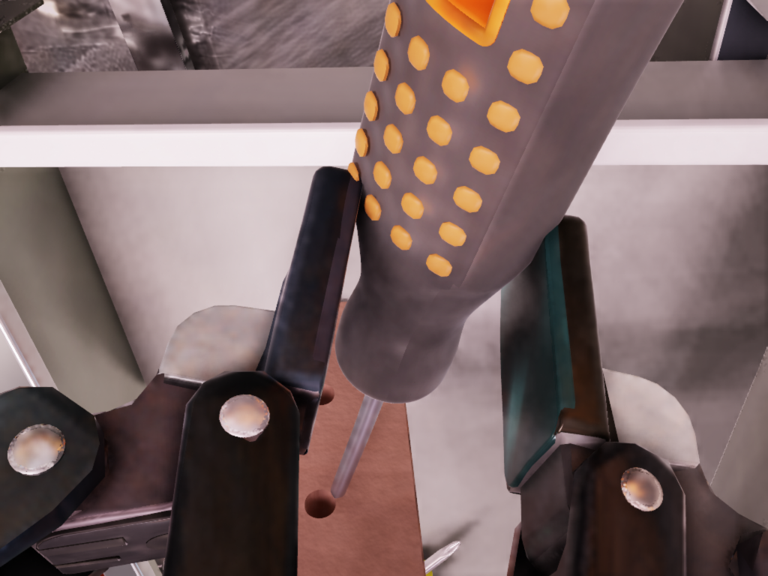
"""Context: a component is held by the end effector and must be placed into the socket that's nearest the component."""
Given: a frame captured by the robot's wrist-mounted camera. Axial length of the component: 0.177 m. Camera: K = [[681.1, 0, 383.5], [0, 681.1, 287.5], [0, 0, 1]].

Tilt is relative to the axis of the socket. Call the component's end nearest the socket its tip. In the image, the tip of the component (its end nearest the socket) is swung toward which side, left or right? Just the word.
left
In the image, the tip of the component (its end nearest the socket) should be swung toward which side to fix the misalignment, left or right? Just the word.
right
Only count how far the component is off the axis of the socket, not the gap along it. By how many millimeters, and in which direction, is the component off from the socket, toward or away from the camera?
4.0 mm toward the camera
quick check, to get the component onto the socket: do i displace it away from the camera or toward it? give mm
away from the camera, 4.0 mm
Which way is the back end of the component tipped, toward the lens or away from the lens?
Toward the lens
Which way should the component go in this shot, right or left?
It should go left.
